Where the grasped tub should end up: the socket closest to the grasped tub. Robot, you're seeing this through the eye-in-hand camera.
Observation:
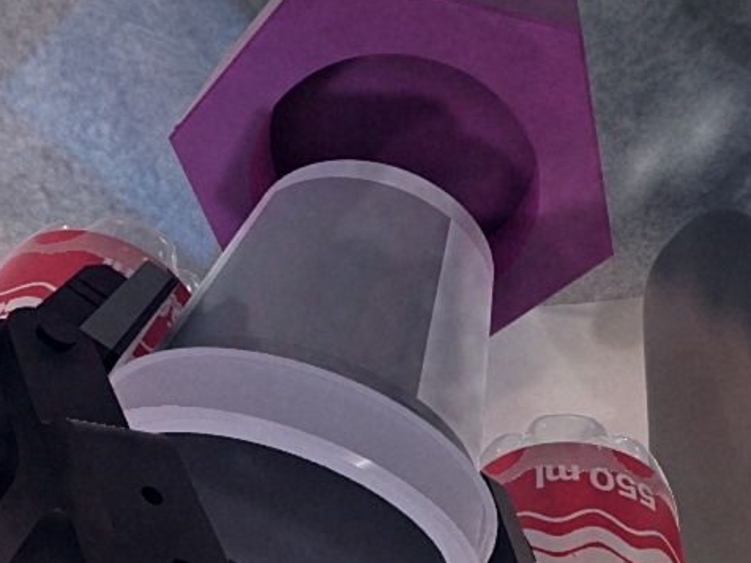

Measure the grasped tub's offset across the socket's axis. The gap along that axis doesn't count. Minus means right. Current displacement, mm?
1.1 mm

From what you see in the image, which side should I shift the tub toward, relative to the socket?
The right

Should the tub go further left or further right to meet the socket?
right

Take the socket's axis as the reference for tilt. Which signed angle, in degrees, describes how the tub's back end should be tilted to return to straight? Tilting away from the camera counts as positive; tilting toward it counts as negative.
-11°

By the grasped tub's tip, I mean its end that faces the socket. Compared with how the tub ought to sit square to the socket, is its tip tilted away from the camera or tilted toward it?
Toward it

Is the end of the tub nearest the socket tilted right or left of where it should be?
right

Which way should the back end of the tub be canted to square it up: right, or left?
It should be canted right.

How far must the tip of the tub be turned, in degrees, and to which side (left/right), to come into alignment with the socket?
5 degrees, left

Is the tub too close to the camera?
No.
